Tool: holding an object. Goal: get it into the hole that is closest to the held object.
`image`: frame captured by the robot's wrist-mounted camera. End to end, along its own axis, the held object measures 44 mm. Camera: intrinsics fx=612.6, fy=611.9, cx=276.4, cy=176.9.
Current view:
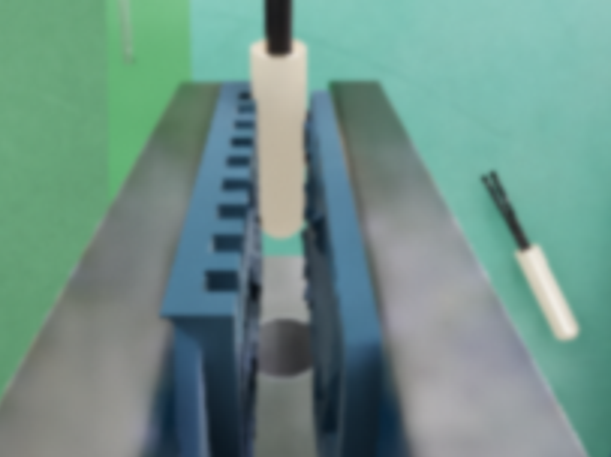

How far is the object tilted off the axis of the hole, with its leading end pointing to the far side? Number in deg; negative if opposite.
1.0

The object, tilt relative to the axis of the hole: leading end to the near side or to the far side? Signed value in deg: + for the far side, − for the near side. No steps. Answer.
1.0

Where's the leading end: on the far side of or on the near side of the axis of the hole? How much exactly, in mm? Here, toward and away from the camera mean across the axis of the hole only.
3 mm to the near side

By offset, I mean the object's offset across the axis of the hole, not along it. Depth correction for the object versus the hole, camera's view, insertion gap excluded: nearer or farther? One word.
farther

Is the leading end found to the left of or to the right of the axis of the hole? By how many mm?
0 mm

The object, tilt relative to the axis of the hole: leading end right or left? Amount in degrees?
1.2° left

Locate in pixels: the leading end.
(280, 228)

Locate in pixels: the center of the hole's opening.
(283, 346)

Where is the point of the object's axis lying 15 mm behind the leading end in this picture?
(279, 118)

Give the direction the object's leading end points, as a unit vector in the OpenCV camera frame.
[0.01, 0.85, 0.53]

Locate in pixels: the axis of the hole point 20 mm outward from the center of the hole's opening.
(279, 236)

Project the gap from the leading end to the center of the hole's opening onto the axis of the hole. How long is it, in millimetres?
23 mm

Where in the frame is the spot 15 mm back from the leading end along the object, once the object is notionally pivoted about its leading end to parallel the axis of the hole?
(276, 117)

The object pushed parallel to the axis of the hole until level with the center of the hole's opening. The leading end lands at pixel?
(285, 361)
